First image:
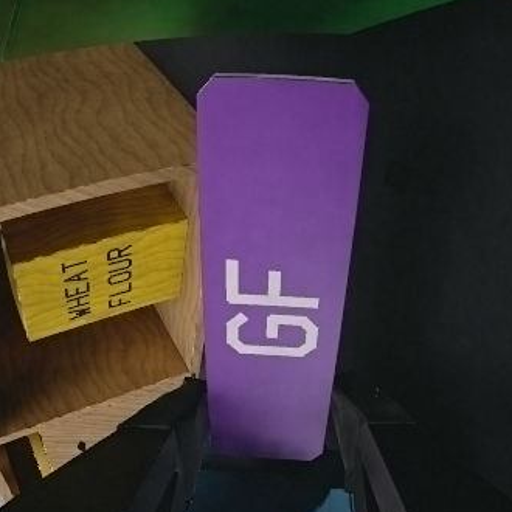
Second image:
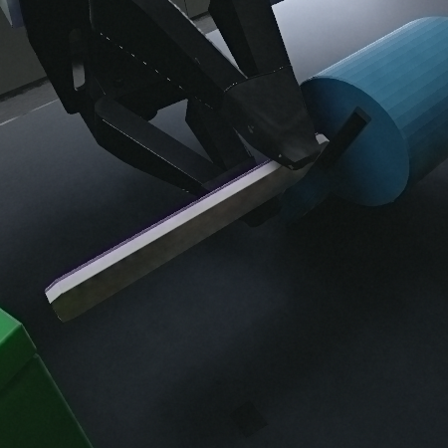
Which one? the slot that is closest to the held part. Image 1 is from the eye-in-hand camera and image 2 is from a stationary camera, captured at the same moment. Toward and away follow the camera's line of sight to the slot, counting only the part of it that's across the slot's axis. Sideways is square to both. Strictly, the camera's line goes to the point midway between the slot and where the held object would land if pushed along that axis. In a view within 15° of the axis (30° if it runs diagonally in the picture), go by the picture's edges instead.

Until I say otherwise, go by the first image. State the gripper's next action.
Swing the held part's tail end 3 degrees away from the camera, pivoting on its leading end. Shift the held part 4.7 mm left and 2.8 mm away from the camera. Then push it straight in.
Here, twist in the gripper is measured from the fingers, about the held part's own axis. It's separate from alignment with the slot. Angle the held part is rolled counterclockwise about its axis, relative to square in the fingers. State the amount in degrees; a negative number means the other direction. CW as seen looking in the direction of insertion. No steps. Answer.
-1
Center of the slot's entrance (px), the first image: (247, 464)
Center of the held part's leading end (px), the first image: (266, 453)
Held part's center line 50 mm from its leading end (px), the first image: (275, 267)
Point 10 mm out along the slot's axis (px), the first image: (246, 435)
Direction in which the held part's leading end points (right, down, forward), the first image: [-0.04, 0.74, 0.67]
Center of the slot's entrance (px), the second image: (340, 143)
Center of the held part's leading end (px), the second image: (312, 155)
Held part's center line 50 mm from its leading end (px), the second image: (175, 236)
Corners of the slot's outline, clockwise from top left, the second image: (354, 111), (367, 122), (327, 170), (317, 160)
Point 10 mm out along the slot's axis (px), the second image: (317, 158)
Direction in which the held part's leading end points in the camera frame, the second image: [0.84, -0.39, 0.37]
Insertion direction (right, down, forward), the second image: [0.81, -0.42, 0.40]
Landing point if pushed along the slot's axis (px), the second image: (327, 145)
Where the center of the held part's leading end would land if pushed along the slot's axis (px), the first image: (265, 472)
